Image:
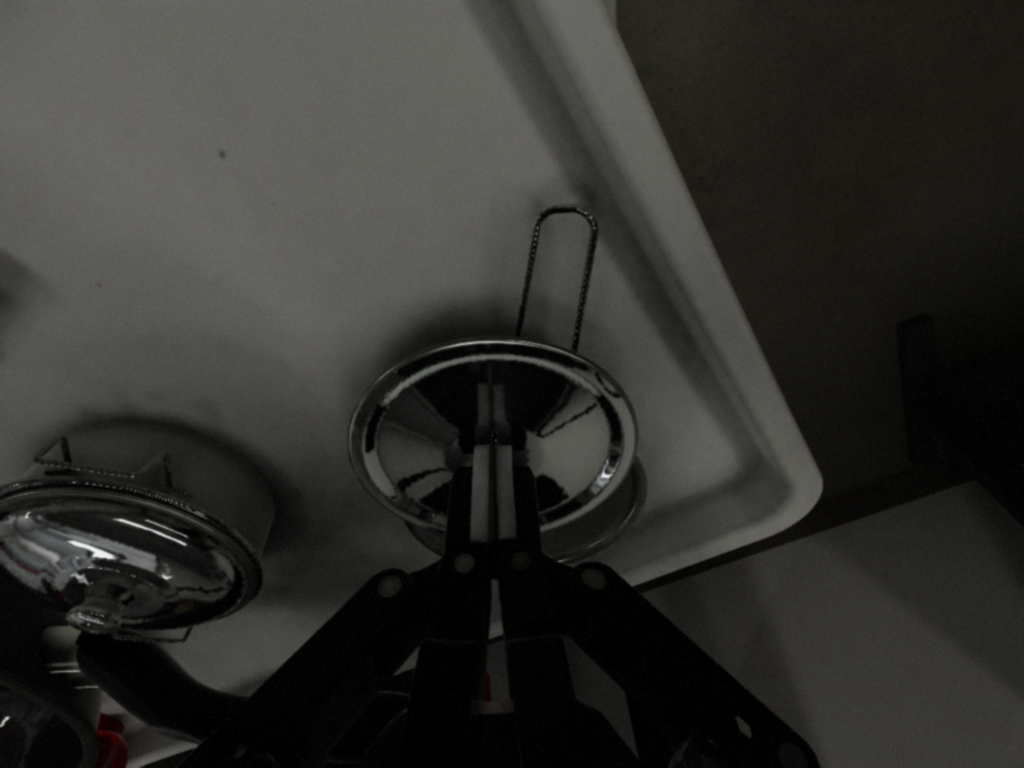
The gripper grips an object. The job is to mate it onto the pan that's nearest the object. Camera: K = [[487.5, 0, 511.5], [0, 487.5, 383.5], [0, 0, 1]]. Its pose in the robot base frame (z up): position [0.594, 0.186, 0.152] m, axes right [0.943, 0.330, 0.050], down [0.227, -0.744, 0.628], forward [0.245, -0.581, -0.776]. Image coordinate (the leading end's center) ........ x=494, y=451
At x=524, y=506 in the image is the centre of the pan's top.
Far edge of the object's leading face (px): x=501, y=532
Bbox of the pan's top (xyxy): [398, 416, 647, 572]
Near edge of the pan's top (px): x=521, y=415
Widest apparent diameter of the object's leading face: 287 px
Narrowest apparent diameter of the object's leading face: 198 px
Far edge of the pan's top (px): x=526, y=572
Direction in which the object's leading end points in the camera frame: [-0.05, -0.64, 0.77]
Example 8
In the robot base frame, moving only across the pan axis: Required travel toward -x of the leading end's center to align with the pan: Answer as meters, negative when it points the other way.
-0.022
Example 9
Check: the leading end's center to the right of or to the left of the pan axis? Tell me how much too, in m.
Left, 0.010 m
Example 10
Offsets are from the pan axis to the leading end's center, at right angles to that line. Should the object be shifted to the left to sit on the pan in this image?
No
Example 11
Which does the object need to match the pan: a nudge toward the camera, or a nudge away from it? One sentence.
It needs a nudge away from the camera.
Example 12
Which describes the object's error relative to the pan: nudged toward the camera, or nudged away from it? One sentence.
It's nudged toward the camera.
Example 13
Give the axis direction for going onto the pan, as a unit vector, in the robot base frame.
[0.00, 0.00, -1.00]
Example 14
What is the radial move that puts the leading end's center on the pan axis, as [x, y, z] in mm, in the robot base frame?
[22.0, -29.2, 0.0]
